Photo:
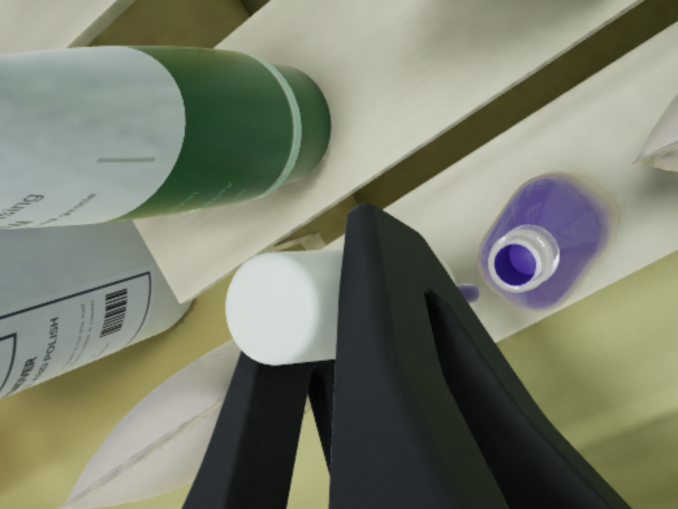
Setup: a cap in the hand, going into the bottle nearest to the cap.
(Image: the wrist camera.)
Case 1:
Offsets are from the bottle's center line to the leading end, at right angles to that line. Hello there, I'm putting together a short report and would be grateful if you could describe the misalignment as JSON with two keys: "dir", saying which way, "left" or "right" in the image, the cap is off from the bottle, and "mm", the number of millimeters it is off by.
{"dir": "left", "mm": 3.9}
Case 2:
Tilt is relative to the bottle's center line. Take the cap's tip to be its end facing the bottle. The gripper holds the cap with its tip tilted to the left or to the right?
The tip is tilted to the right.
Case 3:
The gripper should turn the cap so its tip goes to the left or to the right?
So the tip goes to the left.
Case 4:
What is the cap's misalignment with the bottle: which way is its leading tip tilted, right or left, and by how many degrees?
Right, 5 degrees
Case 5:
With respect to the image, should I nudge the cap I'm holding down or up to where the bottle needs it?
up
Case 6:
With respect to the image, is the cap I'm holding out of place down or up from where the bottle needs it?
down
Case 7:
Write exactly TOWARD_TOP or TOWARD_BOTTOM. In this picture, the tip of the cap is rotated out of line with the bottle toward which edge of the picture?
TOWARD_BOTTOM
